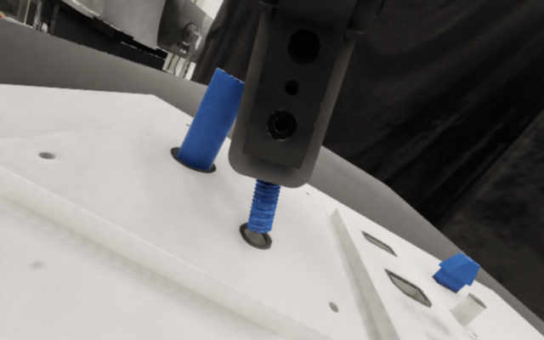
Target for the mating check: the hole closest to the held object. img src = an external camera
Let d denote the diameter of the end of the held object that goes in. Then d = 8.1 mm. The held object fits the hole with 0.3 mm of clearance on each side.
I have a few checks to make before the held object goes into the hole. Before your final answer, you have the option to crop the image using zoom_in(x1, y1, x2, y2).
zoom_in(200, 150, 320, 270)
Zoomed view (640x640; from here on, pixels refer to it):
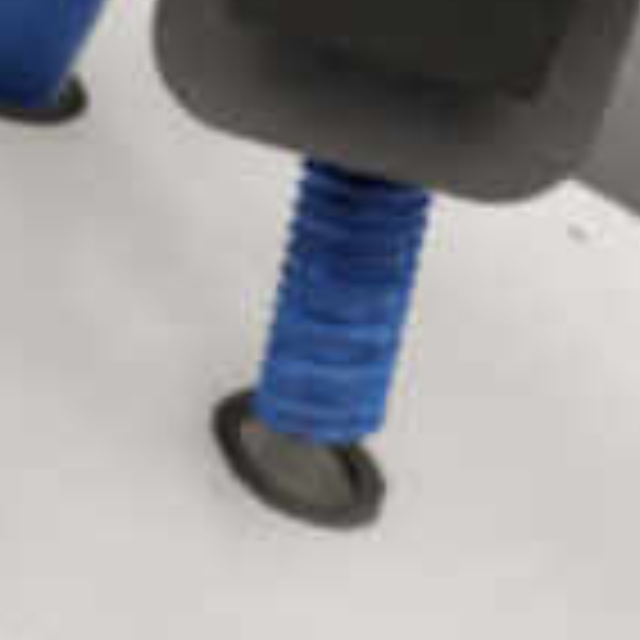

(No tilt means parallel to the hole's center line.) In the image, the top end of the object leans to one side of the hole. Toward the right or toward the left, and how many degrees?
Toward the left, 19°

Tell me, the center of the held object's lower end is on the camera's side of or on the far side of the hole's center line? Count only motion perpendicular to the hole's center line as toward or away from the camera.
camera's side

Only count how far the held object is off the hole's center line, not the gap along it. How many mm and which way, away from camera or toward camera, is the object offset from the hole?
3.0 mm toward the camera.
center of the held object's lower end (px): (317, 415)
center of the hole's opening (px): (300, 455)
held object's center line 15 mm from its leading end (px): (365, 187)
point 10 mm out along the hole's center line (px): (377, 337)
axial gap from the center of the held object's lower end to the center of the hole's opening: 4.8 mm
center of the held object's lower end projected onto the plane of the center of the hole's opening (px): (280, 472)
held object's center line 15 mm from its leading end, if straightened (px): (442, 222)
